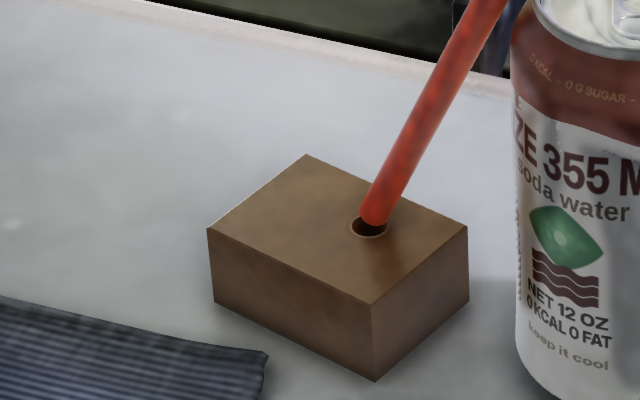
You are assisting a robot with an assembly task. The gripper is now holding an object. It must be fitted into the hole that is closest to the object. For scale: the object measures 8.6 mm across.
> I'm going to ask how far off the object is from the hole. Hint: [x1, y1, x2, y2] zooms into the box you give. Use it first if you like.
[310, 140, 430, 260]
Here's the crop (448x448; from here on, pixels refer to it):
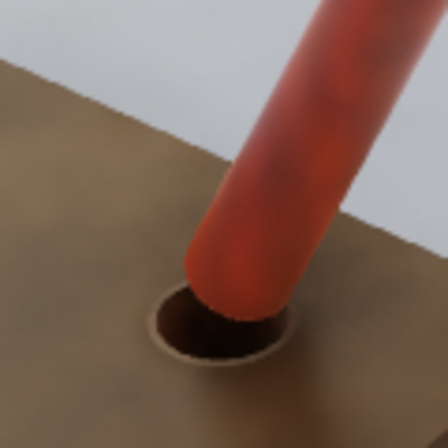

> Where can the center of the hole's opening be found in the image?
[222, 319]

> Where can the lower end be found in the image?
[235, 278]

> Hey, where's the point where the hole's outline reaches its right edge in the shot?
[289, 315]

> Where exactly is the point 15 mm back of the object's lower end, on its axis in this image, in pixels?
[300, 158]

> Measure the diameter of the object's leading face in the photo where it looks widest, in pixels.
113

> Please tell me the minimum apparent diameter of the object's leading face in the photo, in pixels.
82

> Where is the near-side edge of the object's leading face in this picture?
[233, 322]

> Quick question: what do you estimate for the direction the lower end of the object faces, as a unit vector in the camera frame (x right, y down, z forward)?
[-0.31, 0.60, 0.74]

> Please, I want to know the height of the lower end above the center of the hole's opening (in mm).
1.7

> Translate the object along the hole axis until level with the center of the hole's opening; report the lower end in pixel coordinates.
[236, 296]

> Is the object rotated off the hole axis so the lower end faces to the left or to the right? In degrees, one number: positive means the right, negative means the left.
-21

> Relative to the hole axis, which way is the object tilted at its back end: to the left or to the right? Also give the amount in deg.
21° right

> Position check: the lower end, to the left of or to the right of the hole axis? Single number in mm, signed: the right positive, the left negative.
+1.2

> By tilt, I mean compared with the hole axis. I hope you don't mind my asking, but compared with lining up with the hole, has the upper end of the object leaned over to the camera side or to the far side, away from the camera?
Camera side

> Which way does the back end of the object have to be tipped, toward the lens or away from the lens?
Away from the lens

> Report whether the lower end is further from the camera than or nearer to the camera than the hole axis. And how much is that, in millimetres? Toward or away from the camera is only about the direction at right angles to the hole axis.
2.7 mm further

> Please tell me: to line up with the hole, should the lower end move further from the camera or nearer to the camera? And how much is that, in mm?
2.7 mm nearer

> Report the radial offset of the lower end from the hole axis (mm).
2.9
